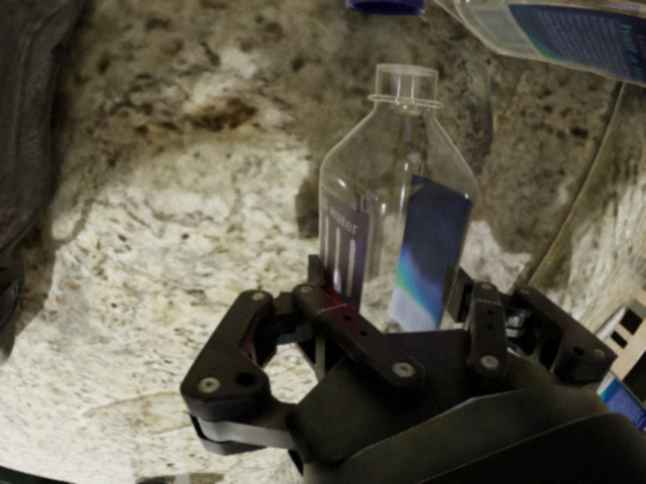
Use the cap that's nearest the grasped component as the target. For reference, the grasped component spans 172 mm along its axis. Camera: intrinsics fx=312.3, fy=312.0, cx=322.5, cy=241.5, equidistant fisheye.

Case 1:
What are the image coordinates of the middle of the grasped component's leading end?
(407, 68)

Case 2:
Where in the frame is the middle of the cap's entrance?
(385, 8)

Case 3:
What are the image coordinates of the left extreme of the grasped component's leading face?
(376, 65)

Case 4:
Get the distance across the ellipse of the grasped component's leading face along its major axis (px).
61

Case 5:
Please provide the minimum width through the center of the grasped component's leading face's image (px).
6

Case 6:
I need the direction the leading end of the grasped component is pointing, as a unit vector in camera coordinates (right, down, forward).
[0.03, -0.89, -0.46]

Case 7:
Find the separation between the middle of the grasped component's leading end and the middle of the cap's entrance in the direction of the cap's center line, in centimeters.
2.47

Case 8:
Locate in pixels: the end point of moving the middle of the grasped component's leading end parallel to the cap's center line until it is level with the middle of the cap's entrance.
(410, 11)

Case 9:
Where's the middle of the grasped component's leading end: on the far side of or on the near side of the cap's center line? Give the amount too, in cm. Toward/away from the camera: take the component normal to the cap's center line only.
Unclear from this view: somewhere between 0.20 cm to the near side and 0.80 cm to the far side. A closer look or another angle would help.

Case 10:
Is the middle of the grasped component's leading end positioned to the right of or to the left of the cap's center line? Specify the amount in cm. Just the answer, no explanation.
0.98 cm right

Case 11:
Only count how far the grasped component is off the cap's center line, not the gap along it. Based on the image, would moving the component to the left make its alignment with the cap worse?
No

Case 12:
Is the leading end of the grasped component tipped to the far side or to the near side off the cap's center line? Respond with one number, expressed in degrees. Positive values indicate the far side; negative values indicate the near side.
6

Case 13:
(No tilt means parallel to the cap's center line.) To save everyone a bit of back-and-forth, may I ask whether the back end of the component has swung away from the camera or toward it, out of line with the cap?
Toward
